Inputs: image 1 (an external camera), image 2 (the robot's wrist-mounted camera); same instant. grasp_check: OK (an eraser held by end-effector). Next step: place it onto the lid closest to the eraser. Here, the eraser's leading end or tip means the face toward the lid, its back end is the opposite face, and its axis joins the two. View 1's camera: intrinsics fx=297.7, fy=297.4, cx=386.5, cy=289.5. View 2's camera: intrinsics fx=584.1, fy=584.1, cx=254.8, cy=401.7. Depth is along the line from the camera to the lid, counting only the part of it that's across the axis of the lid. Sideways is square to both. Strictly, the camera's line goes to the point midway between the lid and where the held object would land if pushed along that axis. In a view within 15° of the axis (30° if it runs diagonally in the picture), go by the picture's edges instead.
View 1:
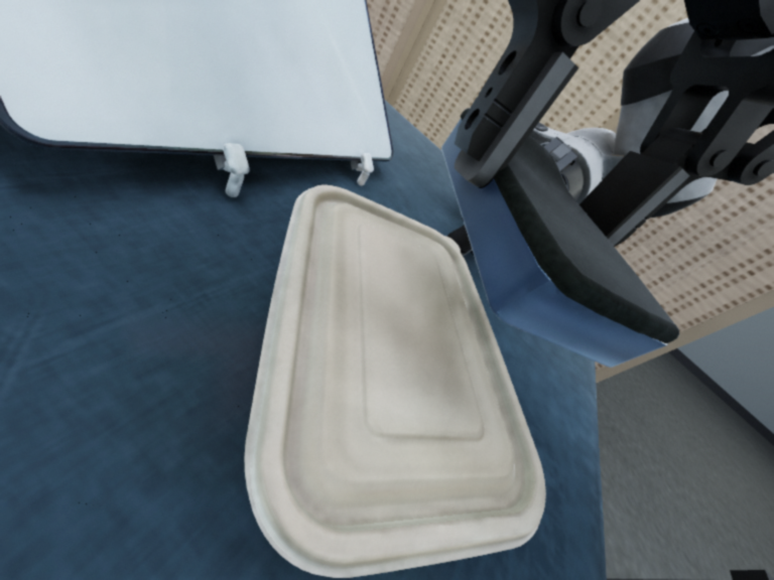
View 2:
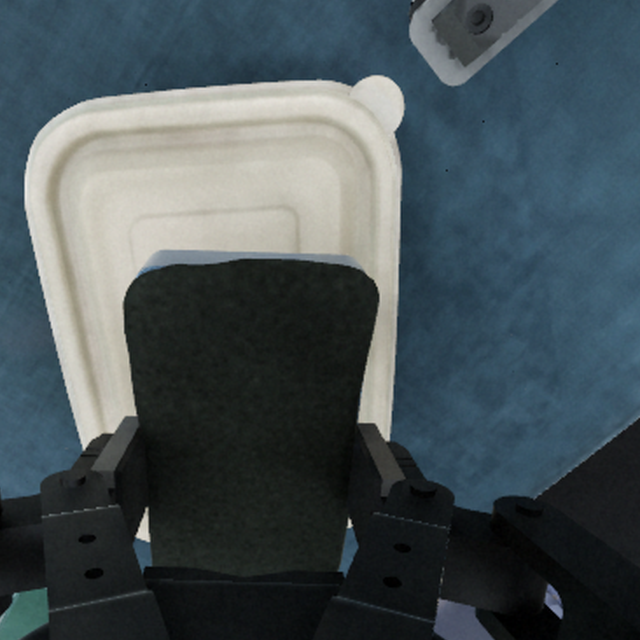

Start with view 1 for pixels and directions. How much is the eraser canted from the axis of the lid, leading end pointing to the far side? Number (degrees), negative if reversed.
0

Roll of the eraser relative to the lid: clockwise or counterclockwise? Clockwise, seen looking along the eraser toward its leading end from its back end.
Clockwise

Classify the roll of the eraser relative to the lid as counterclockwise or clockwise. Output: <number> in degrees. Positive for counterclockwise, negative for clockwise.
-5

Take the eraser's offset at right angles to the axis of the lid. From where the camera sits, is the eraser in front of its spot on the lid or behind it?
behind
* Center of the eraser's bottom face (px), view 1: (507, 233)
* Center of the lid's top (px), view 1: (413, 311)
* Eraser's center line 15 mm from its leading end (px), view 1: (538, 204)
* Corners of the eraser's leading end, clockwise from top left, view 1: (439, 145), (515, 195), (616, 372), (491, 319)
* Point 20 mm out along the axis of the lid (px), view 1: (437, 286)
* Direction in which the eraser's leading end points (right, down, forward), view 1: [-0.51, 0.59, 0.63]
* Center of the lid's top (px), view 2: (225, 370)
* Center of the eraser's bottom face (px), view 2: (249, 435)
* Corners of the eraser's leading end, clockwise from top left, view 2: (144, 247), (364, 253), (325, 572), (165, 568)
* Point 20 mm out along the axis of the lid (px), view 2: (222, 395)
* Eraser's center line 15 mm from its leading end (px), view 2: (248, 466)
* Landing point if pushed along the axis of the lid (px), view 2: (253, 356)
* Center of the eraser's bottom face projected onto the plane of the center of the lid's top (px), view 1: (429, 308)

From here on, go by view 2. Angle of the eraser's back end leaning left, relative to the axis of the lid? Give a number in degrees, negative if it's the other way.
-1
